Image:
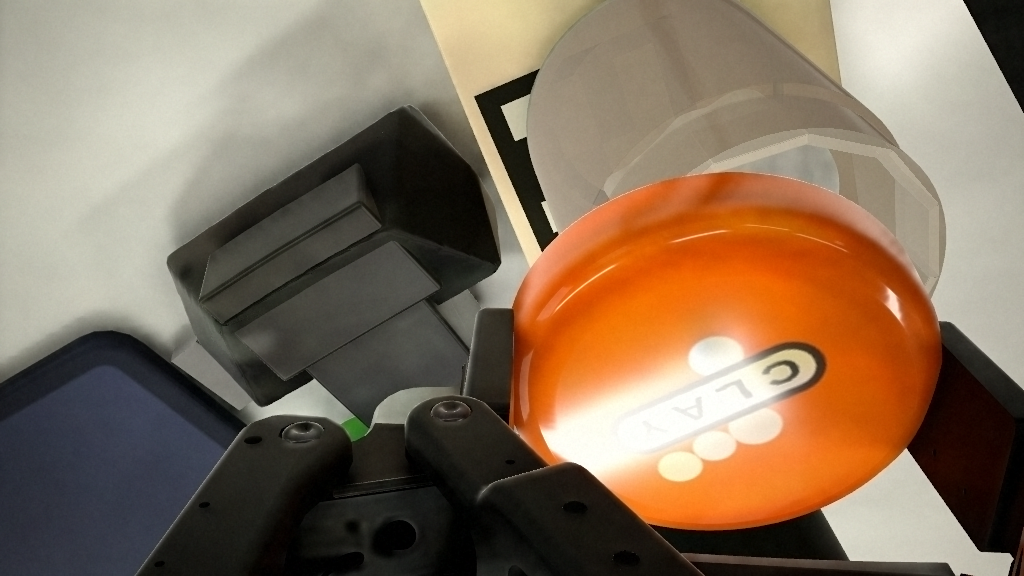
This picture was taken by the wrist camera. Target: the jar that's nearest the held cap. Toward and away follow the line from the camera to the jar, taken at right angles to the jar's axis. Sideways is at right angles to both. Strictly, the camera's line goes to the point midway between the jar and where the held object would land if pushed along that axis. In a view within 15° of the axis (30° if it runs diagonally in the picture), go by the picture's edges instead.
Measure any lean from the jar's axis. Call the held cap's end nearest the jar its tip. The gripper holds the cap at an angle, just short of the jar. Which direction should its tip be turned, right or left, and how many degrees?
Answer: Left, 12 degrees
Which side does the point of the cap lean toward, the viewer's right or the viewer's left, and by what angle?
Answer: The viewer's right, 12°
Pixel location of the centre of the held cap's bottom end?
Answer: (709, 345)
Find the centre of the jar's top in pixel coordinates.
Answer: (778, 292)
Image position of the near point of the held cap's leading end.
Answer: (613, 195)
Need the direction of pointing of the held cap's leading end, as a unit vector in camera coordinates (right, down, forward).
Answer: [0.05, -0.61, 0.79]
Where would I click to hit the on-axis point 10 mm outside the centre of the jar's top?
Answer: (799, 323)
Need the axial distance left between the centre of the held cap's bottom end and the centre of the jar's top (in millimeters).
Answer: 12.3 mm
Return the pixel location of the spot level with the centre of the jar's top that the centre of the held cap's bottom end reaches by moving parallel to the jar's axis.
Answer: (688, 306)
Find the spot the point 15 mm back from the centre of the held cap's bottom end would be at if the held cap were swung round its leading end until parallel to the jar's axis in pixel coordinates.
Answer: (739, 400)
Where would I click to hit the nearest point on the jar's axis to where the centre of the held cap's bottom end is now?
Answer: (805, 330)
